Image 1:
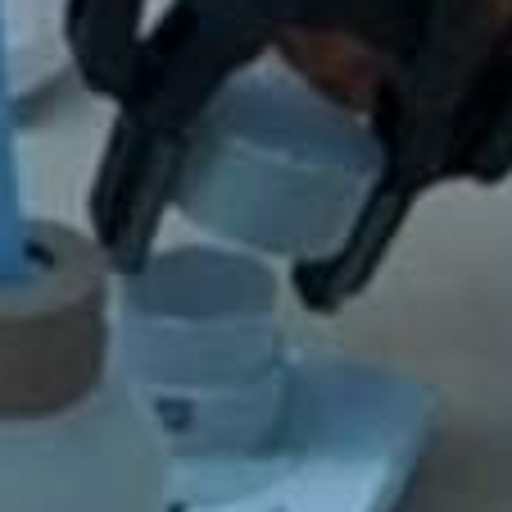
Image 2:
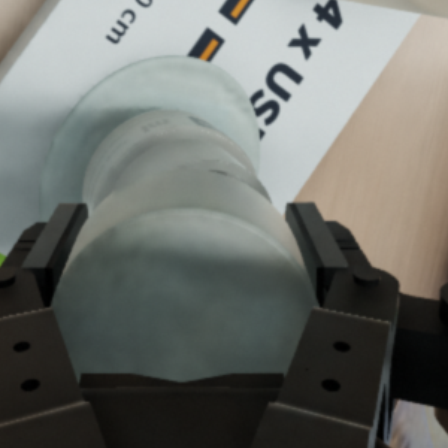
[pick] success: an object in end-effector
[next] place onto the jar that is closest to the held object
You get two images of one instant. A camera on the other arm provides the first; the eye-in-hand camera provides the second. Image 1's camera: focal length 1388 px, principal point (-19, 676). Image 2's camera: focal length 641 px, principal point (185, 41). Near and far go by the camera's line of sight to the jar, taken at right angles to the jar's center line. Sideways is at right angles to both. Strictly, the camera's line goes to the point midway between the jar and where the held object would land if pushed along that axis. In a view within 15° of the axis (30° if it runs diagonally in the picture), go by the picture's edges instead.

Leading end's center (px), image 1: (248, 202)
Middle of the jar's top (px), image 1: (195, 282)
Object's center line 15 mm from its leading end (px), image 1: (272, 148)
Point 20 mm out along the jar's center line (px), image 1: (200, 213)
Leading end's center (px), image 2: (185, 281)
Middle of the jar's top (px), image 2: (201, 239)
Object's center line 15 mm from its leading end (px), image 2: (185, 318)
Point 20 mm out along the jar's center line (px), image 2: (229, 276)
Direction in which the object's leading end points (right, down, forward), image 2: [0.01, -0.14, 0.99]
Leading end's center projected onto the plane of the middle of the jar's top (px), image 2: (158, 237)
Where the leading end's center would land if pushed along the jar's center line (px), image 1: (240, 282)

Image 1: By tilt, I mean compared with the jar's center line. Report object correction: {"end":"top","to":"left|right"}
{"end":"top","to":"left"}

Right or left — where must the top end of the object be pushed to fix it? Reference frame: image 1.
It must be pushed to the left.

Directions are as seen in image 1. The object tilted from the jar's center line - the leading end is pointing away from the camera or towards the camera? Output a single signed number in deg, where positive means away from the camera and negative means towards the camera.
-4

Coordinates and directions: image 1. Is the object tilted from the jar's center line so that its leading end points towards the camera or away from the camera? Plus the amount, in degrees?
Towards, 4°
